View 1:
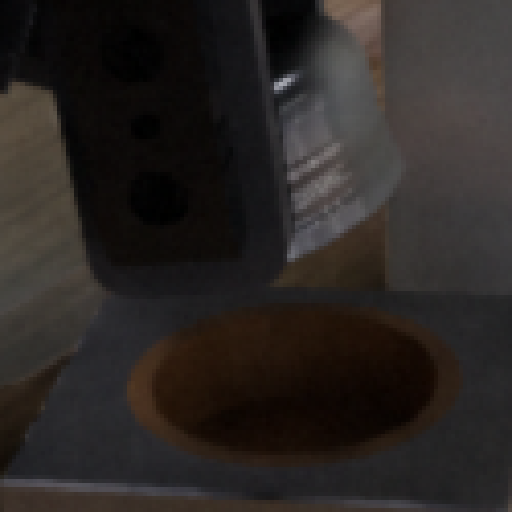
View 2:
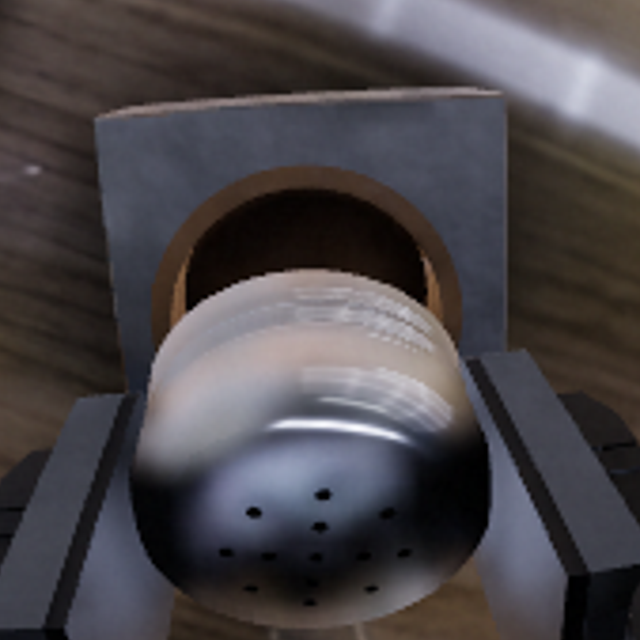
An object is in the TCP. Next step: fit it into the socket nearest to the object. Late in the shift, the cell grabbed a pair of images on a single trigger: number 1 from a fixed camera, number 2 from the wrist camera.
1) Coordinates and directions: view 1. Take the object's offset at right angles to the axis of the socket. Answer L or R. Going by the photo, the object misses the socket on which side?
L
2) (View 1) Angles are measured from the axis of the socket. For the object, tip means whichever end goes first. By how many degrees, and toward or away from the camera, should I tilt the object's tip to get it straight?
3.3 degrees, away from the camera.
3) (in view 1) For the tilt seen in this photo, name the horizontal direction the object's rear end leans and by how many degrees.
Left, 19.2°
